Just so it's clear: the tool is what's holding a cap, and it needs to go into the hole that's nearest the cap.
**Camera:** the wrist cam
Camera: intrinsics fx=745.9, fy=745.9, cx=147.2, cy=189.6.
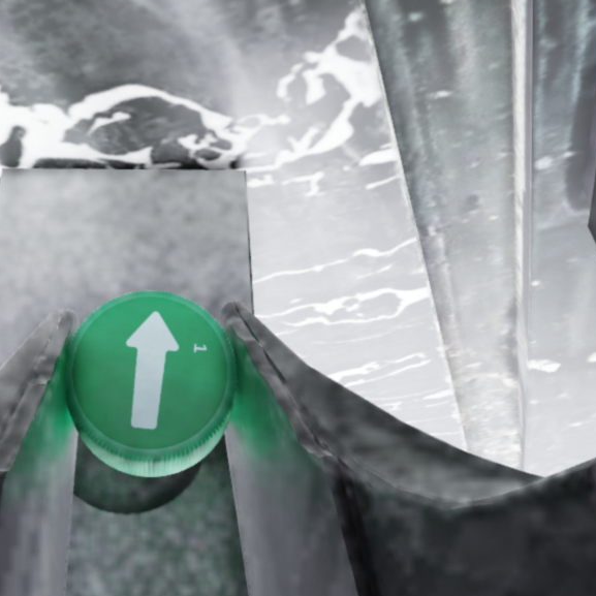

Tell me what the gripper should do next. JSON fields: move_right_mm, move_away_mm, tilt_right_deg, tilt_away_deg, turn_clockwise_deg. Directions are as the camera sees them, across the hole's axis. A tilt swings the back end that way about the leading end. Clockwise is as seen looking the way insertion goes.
{"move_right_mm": -5.1, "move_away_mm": 0.0, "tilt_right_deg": 0, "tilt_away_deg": 5, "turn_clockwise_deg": 0}
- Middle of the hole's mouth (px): (128, 428)
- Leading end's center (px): (151, 390)
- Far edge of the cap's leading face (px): (142, 313)
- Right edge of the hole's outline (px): (207, 419)
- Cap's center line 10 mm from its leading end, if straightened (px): (149, 368)
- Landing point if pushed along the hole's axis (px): (153, 426)
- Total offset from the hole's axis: 5.1 mm
